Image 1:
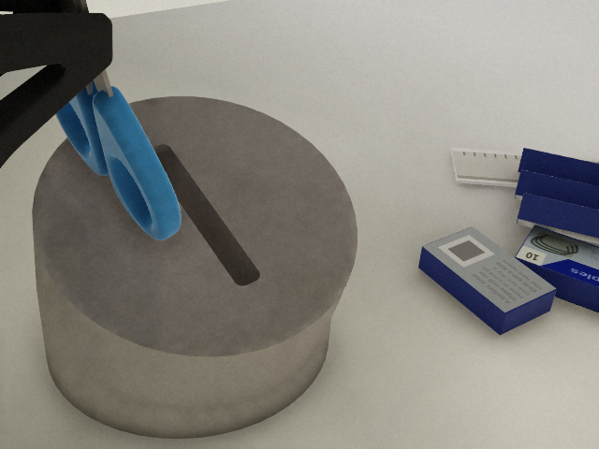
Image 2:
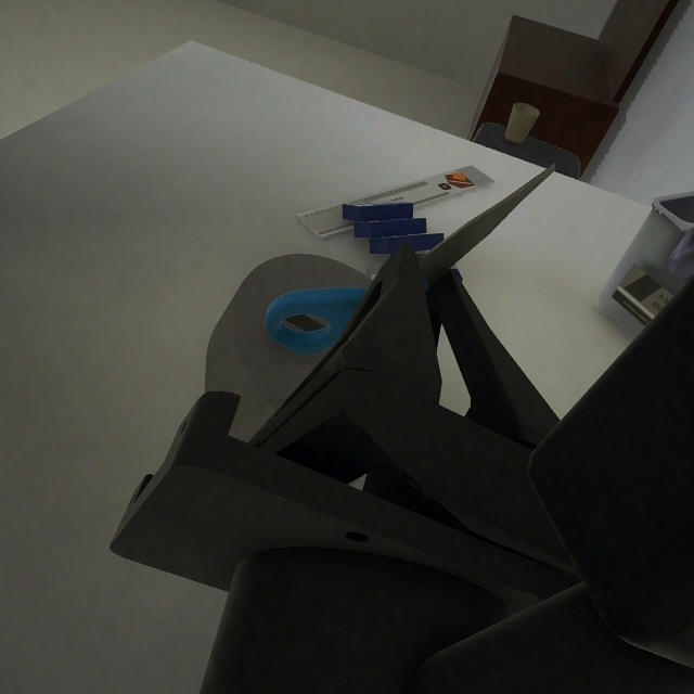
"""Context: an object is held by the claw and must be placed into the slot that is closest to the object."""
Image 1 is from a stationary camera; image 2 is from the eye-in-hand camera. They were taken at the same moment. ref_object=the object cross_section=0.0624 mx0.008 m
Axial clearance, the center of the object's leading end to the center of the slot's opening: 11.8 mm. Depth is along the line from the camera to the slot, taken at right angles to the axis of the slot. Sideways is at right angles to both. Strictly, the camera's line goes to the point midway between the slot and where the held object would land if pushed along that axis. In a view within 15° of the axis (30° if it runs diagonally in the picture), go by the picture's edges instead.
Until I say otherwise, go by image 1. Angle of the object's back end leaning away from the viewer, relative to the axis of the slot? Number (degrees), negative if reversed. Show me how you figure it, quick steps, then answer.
Leading end at (121, 188)
30 mm back along its center line: (106, 132)
If it were straight, that would be at (126, 124)
The difference has a component of 9.1 px toward the viewer
At about 2.55 px/mm, that's 9.1 / 2.55 = 3.6 mm
Its back end leans asin(3.6 / 30) = 7° that way, so its leading end points away from the viewer
=> -7
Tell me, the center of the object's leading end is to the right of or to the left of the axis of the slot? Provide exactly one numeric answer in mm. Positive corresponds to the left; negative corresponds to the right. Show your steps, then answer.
Leading end at (121, 188), slot at (201, 211)
Gap along the axis ≈ 11.8 mm
Pushed straight in, it lands at (120, 211)
Its miss has a component of 80.3 px to the left
Scale that way ≈ 3.05 px/mm
Offset = 80.3 / 3.05 = 26.3 mm
=> 26.3
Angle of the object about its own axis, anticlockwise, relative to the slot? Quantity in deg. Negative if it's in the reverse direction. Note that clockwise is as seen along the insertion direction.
6
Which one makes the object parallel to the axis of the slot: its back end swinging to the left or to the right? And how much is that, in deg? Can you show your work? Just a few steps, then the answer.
Leading end at (121, 188)
30 mm back along its center line: (106, 132)
If it were straight, that would be at (126, 124)
The difference has a component of 17.6 px to the left
At about 3.52 px/mm, that's 17.6 / 3.52 = 5.0 mm
Its back end leans asin(5.0 / 30) = 10° that way, so its leading end points to the right
=> right, 10 deg
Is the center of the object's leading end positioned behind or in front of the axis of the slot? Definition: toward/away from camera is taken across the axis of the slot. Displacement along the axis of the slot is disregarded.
in front
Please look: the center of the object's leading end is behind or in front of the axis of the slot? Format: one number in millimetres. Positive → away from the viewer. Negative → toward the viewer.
-4.1
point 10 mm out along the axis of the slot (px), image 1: (204, 193)
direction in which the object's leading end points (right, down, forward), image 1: [-0.03, 0.51, 0.86]
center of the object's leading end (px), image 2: (320, 356)
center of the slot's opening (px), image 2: (341, 342)
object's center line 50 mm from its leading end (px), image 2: (377, 309)
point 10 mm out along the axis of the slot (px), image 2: (351, 331)
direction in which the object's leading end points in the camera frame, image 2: [-0.45, 0.35, 0.82]
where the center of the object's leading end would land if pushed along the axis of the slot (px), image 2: (308, 369)
